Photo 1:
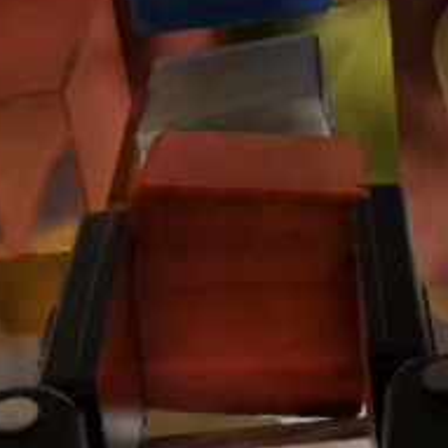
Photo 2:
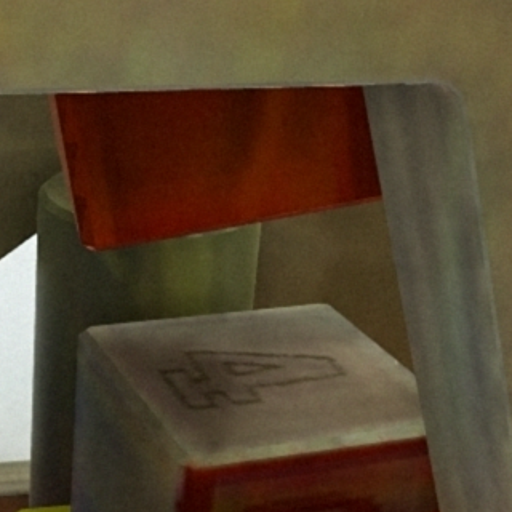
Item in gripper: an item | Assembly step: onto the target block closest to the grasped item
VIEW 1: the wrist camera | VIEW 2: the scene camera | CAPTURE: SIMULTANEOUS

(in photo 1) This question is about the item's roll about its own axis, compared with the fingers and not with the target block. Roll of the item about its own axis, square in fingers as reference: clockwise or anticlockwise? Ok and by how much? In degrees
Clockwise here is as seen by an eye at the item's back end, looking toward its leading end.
Clockwise, 7 deg

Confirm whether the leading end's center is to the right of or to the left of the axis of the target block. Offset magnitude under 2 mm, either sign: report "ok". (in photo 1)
Right

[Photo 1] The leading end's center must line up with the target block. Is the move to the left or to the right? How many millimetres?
Left, 2.9 mm

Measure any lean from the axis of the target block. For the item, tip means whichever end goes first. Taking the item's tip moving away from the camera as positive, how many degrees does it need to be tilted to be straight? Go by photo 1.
-12°

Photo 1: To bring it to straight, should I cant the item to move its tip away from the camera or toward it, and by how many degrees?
Tip toward the camera, 12°

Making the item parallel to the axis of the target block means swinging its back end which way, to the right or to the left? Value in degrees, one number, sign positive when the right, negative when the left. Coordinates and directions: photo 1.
1

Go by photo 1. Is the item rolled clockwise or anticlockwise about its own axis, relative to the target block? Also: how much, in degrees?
Clockwise, 13 deg

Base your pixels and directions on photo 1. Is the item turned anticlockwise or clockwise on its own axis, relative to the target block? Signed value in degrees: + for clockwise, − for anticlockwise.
13

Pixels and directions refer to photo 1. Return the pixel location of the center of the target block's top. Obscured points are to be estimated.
[238, 166]

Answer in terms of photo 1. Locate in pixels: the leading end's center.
[255, 231]

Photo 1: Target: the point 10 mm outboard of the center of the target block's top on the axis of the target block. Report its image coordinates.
[237, 197]

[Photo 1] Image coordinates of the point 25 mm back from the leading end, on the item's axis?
[249, 295]

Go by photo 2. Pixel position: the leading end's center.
[224, 169]

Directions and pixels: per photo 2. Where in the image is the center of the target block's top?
[213, 376]

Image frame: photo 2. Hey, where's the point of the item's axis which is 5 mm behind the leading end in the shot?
[218, 117]

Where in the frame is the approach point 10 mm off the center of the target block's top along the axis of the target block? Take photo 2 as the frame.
[222, 279]

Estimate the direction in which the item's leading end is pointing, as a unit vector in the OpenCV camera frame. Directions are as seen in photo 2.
[0.14, 0.88, 0.45]

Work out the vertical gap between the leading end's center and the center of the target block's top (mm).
19.7 mm

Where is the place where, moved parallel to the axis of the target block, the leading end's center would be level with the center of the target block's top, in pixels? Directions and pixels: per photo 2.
[207, 363]

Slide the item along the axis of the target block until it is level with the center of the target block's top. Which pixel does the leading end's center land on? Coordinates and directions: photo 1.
[257, 166]
